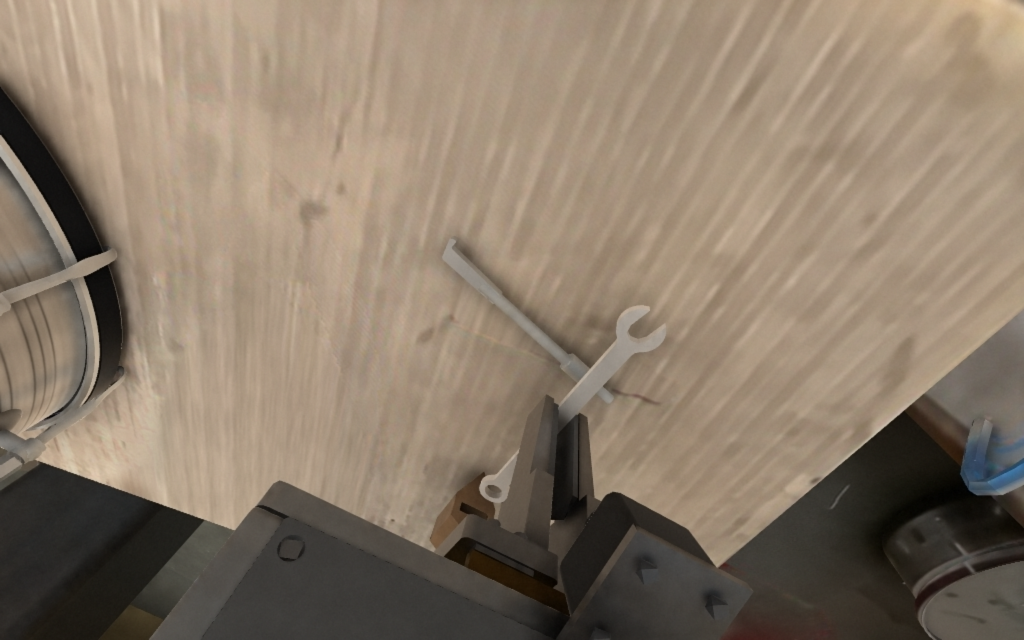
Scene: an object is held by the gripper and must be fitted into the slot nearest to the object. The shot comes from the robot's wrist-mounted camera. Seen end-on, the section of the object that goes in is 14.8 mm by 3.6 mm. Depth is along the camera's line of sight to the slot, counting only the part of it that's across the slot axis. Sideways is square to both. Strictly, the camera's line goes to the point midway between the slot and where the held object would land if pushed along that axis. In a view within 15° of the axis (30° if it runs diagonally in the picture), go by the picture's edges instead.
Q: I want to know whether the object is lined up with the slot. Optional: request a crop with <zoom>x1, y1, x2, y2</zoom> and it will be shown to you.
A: <zoom>430, 450, 530, 550</zoom>
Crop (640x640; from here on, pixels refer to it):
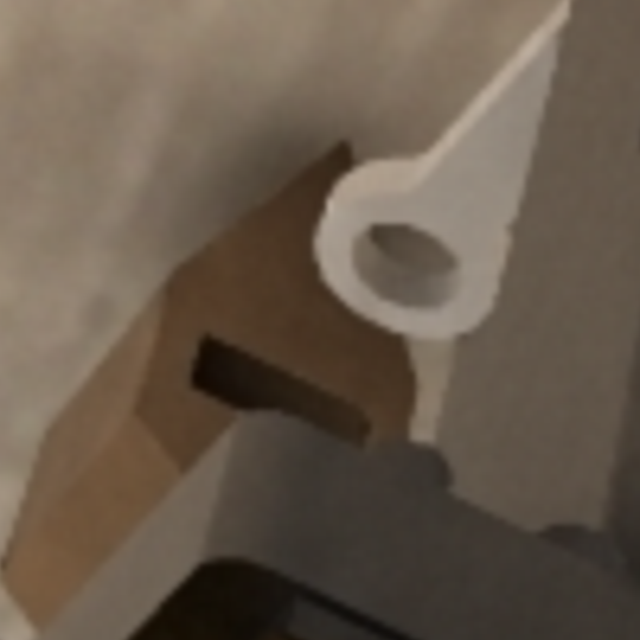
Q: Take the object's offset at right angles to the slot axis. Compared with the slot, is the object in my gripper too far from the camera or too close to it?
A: It's too close to the camera.
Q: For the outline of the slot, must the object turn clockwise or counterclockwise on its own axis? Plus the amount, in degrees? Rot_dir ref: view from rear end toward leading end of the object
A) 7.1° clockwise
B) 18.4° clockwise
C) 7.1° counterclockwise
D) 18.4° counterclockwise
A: C
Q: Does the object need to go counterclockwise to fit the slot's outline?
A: Yes
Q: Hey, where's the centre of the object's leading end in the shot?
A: (369, 297)
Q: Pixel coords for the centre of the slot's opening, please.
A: (281, 399)
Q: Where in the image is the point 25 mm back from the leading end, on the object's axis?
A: (523, 125)
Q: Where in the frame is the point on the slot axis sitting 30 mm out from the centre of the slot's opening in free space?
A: (449, 206)
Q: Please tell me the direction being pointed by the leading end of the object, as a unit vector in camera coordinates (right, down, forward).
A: [-0.49, 0.72, 0.49]
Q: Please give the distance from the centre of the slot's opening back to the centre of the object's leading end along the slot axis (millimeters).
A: 19.6 mm
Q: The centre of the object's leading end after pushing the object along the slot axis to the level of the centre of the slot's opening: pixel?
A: (261, 420)
